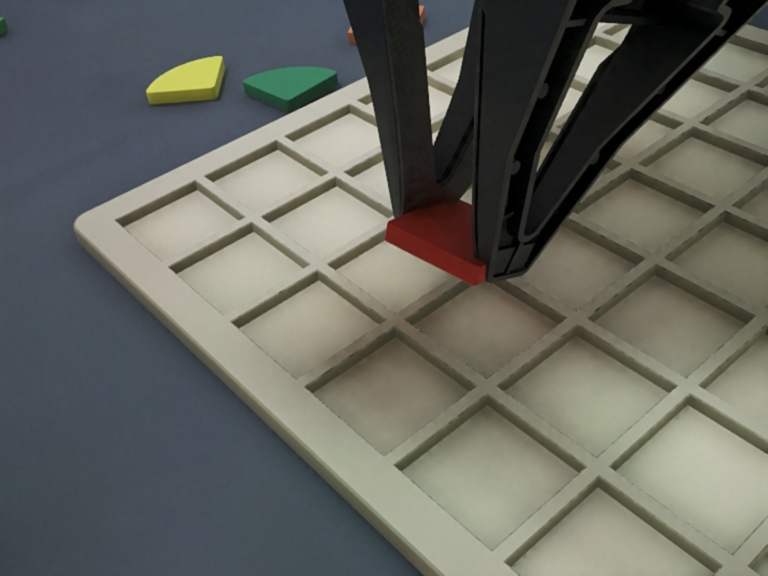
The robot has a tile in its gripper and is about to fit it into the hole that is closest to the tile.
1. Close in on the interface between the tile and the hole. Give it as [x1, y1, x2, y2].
[250, 90, 640, 480]
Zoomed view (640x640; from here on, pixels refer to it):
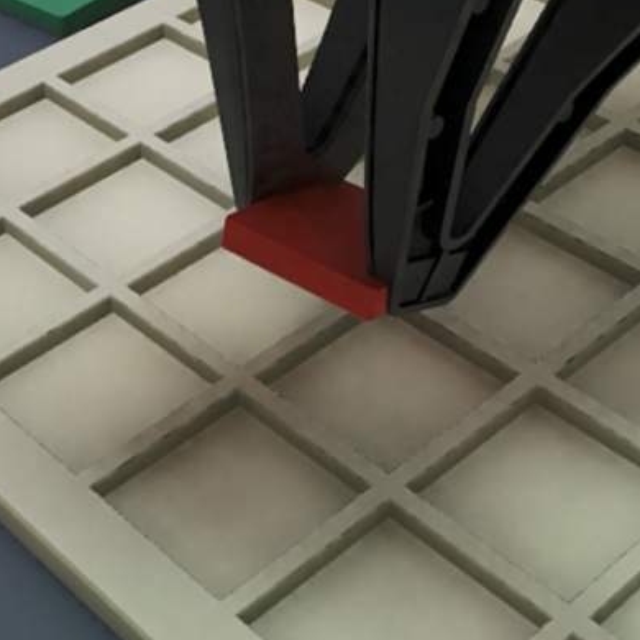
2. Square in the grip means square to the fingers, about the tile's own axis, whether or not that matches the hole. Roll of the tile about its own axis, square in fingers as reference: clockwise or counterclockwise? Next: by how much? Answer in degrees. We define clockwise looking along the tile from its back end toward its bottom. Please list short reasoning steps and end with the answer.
Across its bottom, its midline runs from (272, 223) to (420, 295)
Square in the fingers, that would run from (283, 219) to (410, 300)
So it's rolled about 11° counterclockwise
So: counterclockwise, 11 deg
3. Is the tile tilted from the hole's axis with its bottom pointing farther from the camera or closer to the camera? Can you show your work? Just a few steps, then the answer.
If it were straight, the tile would be seen about 51° from end-on
It's seen about 64° from end-on
Its back end leans 64 - 51 = 13° farther from the camera, so its bottom points closer to the camera
So: closer
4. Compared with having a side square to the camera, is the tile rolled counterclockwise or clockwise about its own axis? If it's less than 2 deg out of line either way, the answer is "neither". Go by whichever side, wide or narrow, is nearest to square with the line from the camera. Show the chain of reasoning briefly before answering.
Across its bottom, its midline runs from (272, 223) to (420, 295)
Square to the camera, that would run from (255, 239) to (434, 277)
So it's rolled about 29° clockwise
So: clockwise
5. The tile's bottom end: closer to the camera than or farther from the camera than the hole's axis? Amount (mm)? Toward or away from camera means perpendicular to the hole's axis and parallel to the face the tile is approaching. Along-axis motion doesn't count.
farther, 6.4 mm
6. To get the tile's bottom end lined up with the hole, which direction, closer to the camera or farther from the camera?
closer
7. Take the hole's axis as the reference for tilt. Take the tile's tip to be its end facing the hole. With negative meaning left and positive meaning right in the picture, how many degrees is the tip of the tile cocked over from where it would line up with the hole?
-12°
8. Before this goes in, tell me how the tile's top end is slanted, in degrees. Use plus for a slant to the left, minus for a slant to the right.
-12°
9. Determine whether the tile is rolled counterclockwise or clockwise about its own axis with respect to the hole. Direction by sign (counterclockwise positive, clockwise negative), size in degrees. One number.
10
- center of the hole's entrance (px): (385, 375)
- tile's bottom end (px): (344, 258)
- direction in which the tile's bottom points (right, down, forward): [-0.15, 0.85, 0.50]
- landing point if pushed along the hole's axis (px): (346, 345)
